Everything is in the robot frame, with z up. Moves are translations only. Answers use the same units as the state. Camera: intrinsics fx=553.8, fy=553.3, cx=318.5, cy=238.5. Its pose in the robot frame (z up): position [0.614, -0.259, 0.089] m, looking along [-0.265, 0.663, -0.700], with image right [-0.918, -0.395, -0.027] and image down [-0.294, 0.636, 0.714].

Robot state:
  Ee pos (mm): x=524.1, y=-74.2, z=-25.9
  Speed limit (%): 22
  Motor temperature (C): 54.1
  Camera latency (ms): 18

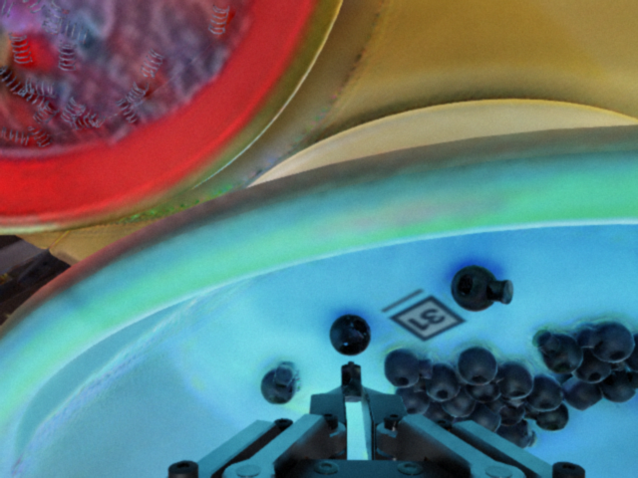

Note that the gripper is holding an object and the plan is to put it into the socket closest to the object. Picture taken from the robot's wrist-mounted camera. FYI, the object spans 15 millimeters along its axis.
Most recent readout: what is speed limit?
22%

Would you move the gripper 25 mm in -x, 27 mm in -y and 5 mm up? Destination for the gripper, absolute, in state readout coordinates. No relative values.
x=499.1, y=-101.2, z=-20.9

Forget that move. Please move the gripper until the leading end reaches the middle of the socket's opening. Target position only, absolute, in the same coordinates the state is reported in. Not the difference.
x=523.5, y=-72.7, z=-33.6
